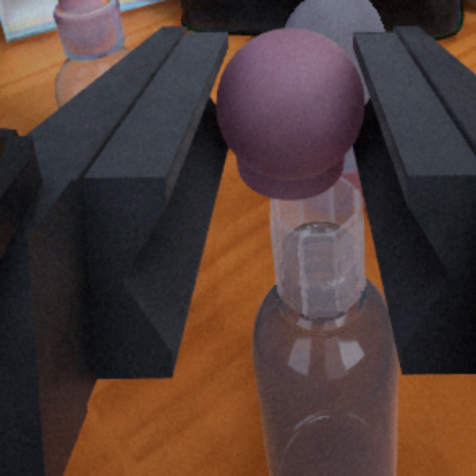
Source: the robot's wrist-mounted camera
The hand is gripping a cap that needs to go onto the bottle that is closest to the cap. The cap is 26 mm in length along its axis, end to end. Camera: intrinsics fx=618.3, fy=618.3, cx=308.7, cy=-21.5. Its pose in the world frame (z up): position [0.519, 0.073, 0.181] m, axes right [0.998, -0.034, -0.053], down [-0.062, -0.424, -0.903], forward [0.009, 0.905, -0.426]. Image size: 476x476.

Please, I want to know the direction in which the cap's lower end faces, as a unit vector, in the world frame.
[-0.07, -0.01, -1.00]
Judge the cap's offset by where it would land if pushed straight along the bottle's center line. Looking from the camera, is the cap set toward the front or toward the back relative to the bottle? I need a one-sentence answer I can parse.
It is set toward the front.
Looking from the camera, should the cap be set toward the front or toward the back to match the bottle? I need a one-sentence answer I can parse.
It should be set toward the back.
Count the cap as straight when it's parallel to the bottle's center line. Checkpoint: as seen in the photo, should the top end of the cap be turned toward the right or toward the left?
left
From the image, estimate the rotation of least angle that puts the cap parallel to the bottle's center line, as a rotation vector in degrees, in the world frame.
[1, -4, 0]
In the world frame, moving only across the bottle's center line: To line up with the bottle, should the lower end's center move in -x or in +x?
+x
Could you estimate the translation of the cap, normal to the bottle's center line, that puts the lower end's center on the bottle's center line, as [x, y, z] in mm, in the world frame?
[4.0, 1.4, 0.0]
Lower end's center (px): x=290, y=161
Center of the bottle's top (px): x=315, y=202
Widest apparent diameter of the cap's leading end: 107 px
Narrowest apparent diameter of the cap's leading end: 73 px
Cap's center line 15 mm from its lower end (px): x=290, y=92
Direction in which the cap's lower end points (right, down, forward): [-0.01, 0.91, 0.41]
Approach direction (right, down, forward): [0.05, 0.90, 0.43]
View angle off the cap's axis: 49°
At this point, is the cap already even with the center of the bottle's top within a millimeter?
No
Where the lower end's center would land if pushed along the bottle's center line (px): x=294, y=208
